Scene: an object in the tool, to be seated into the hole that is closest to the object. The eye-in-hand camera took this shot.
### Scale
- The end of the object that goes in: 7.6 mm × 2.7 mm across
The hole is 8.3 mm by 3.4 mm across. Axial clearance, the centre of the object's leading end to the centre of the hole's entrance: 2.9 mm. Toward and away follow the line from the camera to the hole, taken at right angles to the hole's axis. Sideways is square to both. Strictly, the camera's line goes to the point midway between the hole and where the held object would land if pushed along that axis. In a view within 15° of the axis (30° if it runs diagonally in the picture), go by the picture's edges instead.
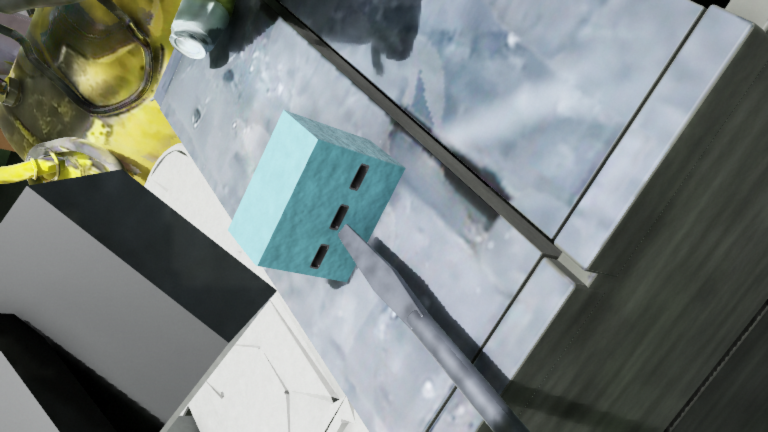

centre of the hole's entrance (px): (339, 217)
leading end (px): (342, 229)
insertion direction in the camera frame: [-0.52, -0.47, 0.71]
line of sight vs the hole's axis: 42 degrees
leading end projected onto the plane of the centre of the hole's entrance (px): (338, 225)
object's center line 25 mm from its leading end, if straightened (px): (381, 268)
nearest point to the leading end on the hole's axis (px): (343, 221)
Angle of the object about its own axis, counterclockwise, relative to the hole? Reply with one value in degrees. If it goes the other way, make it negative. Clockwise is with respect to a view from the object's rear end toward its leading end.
-13
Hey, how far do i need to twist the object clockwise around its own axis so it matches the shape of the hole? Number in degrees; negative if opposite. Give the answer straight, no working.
-13
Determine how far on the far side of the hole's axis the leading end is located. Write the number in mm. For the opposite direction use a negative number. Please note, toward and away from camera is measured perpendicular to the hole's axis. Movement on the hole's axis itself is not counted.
2
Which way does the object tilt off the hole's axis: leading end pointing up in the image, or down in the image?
up
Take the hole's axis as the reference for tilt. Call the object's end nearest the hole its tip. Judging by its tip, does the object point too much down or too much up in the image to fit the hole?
up
